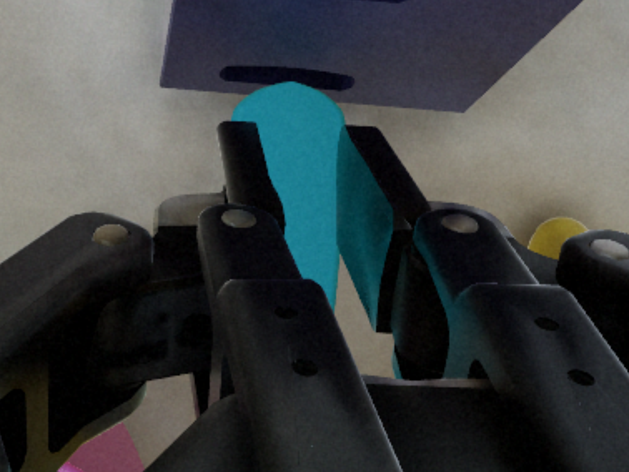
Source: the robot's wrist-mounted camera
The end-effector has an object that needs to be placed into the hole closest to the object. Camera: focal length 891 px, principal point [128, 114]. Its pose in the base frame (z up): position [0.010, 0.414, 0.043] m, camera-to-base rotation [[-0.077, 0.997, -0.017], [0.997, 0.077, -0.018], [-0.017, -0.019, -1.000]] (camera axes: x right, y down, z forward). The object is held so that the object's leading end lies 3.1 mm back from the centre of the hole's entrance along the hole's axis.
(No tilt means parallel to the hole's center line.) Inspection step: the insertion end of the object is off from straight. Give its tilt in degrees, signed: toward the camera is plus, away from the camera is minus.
13°
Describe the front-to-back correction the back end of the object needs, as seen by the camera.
Leaning toward the camera
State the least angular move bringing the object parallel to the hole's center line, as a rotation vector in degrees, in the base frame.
[1, -12, -2]
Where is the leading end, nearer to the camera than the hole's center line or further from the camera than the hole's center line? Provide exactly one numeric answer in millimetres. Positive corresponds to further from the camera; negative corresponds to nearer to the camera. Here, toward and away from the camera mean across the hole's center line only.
-3.8
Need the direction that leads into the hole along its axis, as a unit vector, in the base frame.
[-0.94, 0.00, -0.34]
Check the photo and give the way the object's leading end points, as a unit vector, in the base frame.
[-0.99, -0.04, -0.13]
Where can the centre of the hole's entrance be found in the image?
[287, 77]
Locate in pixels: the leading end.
[289, 83]
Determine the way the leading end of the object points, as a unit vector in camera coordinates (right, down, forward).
[0.04, -0.99, 0.15]
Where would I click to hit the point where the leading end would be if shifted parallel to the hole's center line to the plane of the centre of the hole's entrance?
[289, 69]
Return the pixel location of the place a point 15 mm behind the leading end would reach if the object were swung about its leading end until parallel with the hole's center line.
[288, 156]
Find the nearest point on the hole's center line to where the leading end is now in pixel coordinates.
[287, 91]
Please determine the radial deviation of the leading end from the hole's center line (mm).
3.8
